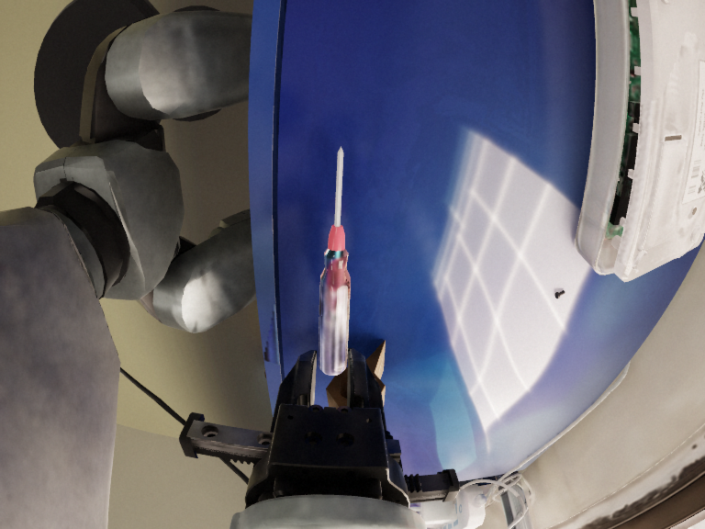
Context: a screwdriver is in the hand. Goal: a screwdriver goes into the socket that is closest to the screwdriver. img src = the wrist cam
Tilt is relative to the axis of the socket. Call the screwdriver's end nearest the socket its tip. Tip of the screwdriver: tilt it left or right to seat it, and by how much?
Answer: Right by 5°
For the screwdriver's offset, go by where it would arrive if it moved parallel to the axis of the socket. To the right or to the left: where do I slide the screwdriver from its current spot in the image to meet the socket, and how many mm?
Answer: To the right, 13 mm
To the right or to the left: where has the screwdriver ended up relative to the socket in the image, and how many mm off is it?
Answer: To the left, 13 mm
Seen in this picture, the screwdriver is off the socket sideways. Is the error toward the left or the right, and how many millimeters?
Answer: Toward the left, 13 mm
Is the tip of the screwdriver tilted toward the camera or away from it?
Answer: toward
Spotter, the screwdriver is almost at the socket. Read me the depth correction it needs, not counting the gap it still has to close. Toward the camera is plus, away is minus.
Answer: +5 mm
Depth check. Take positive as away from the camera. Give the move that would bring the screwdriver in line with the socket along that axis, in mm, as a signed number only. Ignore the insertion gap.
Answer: -5
